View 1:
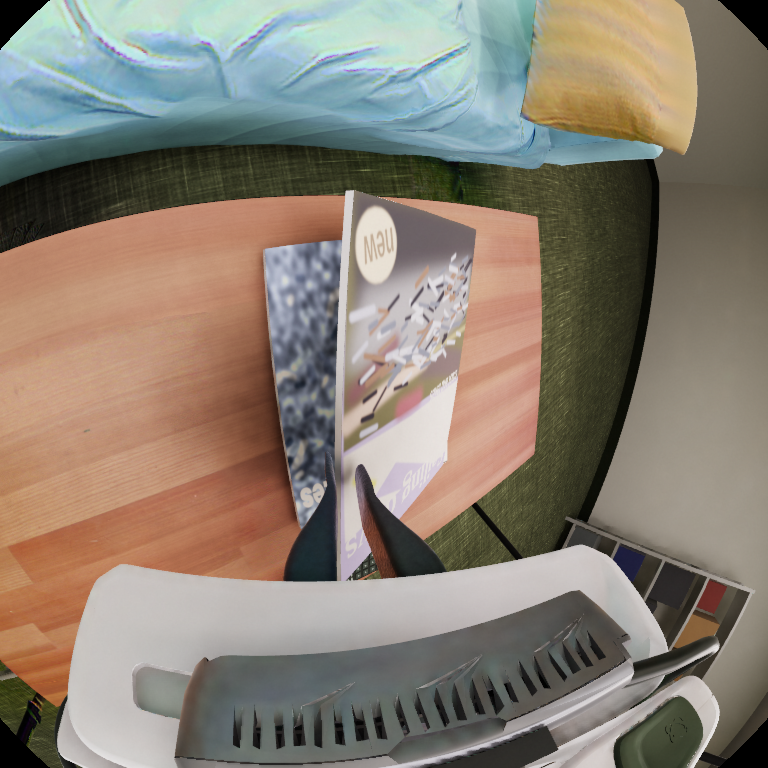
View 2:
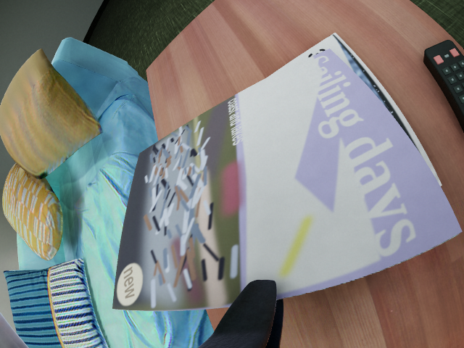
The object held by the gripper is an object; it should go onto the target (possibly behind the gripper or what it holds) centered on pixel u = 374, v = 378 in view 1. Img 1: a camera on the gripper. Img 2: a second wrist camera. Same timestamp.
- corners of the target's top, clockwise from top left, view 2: (172, 149), (332, 34), (439, 197), (209, 286)
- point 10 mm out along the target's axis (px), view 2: (269, 164)
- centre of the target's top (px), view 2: (273, 165)
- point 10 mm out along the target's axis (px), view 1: (380, 380)
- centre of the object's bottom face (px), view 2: (228, 175)
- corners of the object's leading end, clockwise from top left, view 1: (343, 190), (472, 228), (438, 463), (336, 582)
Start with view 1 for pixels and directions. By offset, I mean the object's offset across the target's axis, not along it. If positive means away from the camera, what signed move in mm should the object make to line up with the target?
+21 mm
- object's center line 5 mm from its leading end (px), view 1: (419, 390)
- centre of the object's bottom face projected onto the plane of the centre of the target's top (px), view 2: (270, 184)
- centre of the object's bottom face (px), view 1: (413, 388)
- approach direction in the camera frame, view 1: [-0.62, -0.20, 0.76]
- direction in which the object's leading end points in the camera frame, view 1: [-0.86, -0.25, 0.44]
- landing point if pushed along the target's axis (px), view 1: (358, 371)
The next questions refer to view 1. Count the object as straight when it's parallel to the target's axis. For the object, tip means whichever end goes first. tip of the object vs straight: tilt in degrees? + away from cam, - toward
-23°
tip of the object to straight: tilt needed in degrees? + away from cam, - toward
+23°
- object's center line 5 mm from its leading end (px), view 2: (225, 172)
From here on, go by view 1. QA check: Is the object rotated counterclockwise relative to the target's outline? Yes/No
No
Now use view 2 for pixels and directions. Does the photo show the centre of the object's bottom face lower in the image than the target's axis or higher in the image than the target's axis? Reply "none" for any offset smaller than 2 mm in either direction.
lower
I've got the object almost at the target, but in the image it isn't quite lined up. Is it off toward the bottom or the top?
bottom
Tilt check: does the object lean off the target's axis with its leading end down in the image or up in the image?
down
